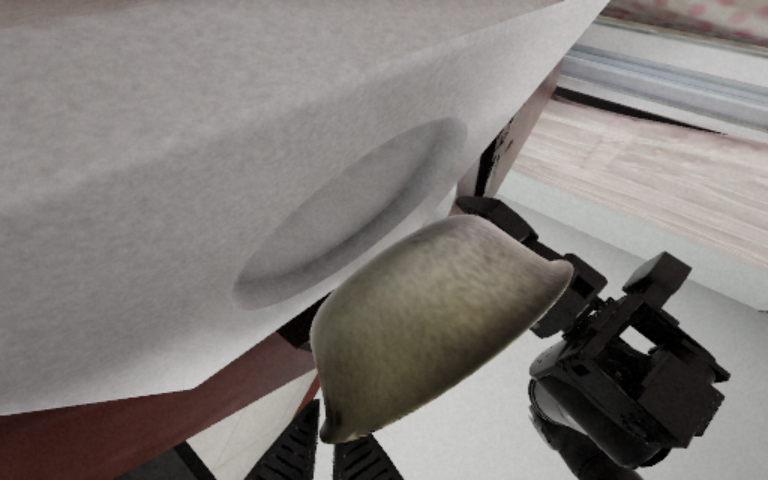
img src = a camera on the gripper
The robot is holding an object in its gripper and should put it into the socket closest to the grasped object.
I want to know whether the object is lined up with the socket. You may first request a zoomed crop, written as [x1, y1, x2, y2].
[140, 30, 590, 480]
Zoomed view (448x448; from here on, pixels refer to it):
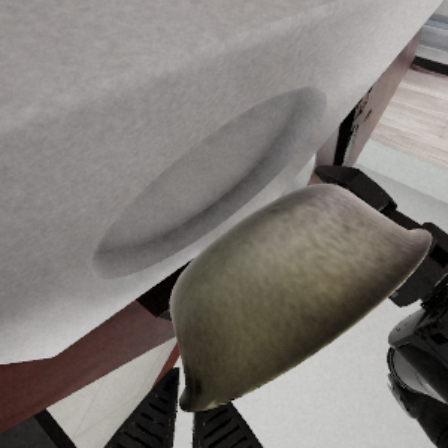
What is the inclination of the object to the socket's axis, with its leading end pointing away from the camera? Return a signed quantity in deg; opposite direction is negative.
0.8
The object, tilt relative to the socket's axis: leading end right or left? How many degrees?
3.9° right
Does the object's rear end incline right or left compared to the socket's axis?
left
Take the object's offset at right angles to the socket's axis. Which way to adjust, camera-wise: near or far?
Near.
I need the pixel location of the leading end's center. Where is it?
(244, 227)
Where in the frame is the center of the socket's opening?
(221, 195)
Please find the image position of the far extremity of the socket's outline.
(235, 212)
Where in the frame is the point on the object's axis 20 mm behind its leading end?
(271, 266)
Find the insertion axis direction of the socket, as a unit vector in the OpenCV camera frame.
[-0.62, -0.77, 0.16]
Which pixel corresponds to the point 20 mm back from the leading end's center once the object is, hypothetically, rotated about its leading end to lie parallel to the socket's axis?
(273, 264)
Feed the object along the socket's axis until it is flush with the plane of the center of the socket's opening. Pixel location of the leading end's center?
(230, 210)
